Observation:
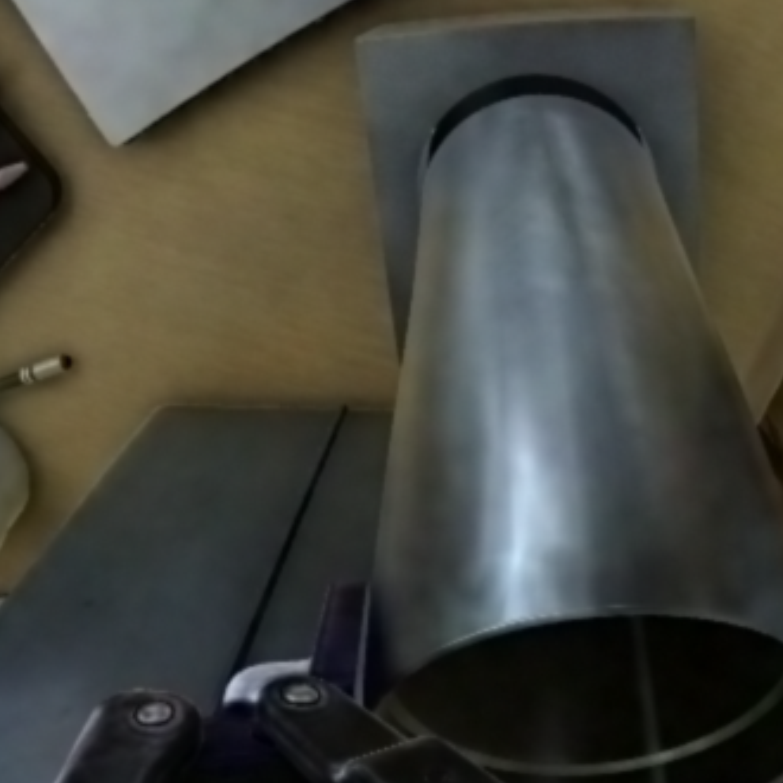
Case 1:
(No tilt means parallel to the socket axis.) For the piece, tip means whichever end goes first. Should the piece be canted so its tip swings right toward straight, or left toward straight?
Right
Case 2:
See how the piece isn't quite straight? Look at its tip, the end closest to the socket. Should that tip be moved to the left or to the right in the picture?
Right
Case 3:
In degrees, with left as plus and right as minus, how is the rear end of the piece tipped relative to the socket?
-3°
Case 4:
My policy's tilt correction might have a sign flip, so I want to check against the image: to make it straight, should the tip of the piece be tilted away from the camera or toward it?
The tip should be tilted away from the camera.
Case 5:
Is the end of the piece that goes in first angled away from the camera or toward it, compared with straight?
toward
